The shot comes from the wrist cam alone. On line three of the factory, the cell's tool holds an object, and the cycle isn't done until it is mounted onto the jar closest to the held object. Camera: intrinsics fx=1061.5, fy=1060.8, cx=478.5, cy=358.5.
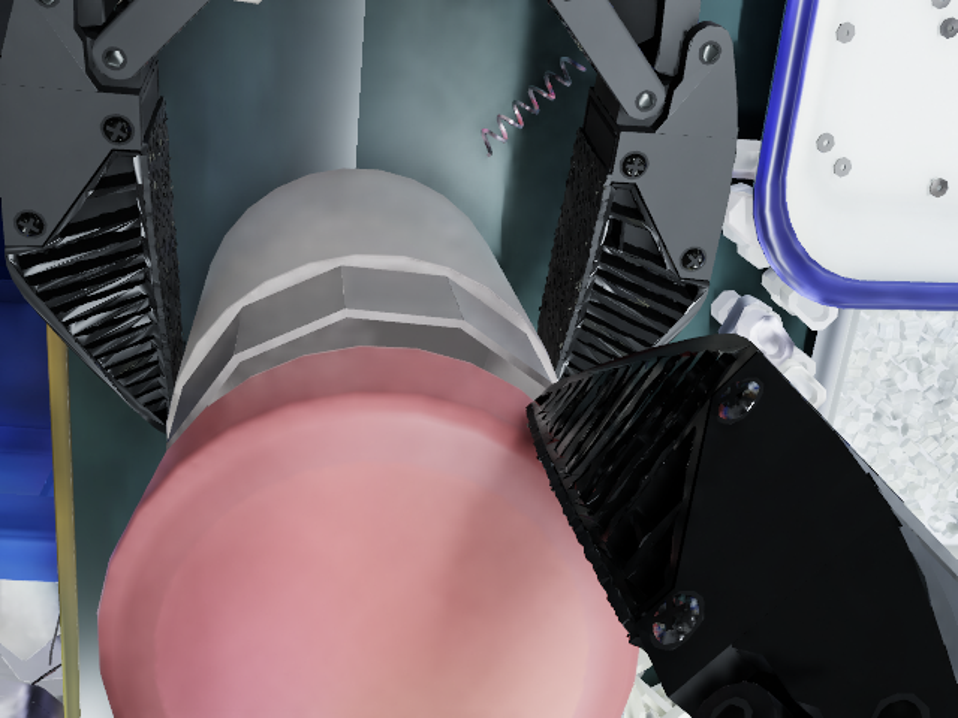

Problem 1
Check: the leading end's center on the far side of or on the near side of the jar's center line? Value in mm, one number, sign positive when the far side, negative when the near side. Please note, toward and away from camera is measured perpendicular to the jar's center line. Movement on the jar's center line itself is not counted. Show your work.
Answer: Leading end at (377, 569), jar at (379, 509)
Gap along the axis ≈ 5.4 mm
Pushed straight on, it lands at (375, 552)
Its miss has a component of 42.2 px to the far side
Scale that way ≈ 5.05 px/mm
Offset = 42.2 / 5.05 = 8.4 mm
Answer: 8.4

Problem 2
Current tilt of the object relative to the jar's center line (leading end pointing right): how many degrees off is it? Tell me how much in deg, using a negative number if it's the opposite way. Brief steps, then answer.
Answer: Leading end at (377, 569)
20 mm back along its center line: (375, 634)
If it were straight, that would be at (384, 643)
The difference has a component of 7.5 px left
At about 6.71 px/mm, that's 7.5 / 6.71 = 1.1 mm
Its tail end leans asin(1.1 / 20) = 3° that way, so its leading end points right
Answer: 3

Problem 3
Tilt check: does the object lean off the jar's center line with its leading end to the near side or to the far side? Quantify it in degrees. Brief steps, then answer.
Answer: Leading end at (377, 569)
20 mm back along its center line: (375, 634)
If it were straight, that would be at (384, 643)
The difference has a component of 9.7 px to the near side
At about 5.49 px/mm, that's 9.7 / 5.49 = 1.8 mm
Its tail end leans asin(1.8 / 20) = 5° that way, so its leading end points to the far side
Answer: far side, 5 degrees
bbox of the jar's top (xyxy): [162, 309, 586, 681]
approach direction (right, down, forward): [-0.14, -0.38, 0.92]
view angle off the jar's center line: 30 degrees
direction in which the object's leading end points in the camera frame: [-0.08, -0.30, 0.95]
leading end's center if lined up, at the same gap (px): (380, 526)
